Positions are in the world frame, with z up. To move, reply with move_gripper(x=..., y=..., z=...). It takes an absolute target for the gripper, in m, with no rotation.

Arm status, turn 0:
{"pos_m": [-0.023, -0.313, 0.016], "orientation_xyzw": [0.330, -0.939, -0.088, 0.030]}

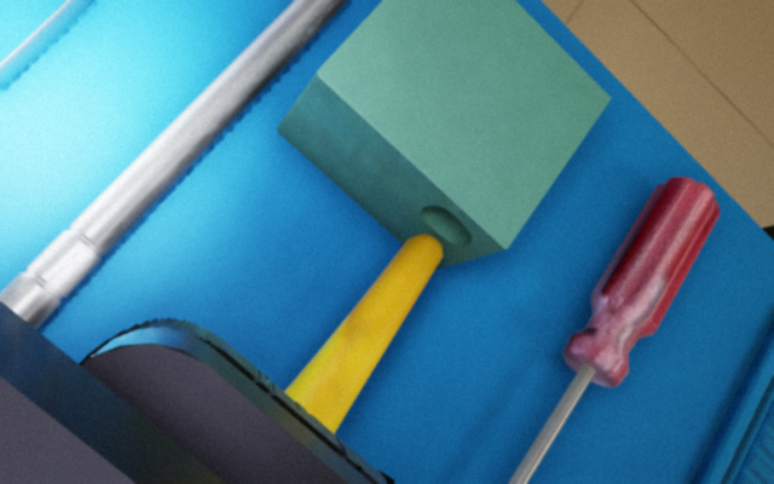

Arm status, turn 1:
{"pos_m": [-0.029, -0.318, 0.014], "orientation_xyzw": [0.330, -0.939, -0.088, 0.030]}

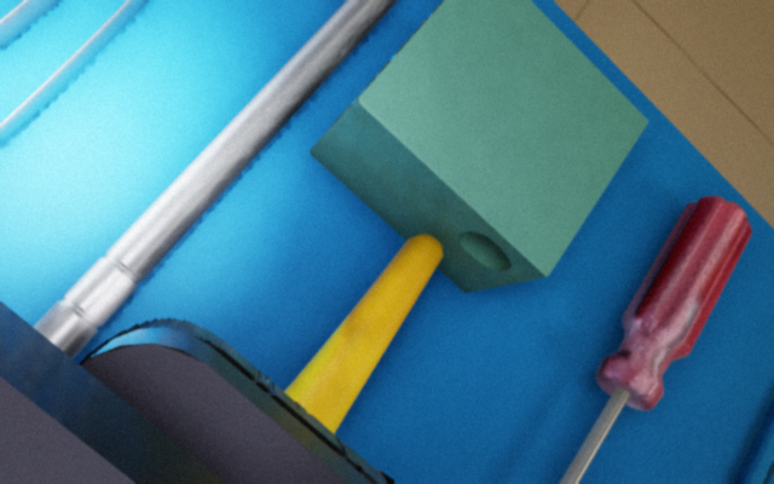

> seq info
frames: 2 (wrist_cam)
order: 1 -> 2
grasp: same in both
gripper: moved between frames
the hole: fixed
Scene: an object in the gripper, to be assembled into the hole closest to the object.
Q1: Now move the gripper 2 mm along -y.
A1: move_gripper(x=-0.029, y=-0.320, z=0.014)

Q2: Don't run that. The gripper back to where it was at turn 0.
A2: move_gripper(x=-0.023, y=-0.313, z=0.016)
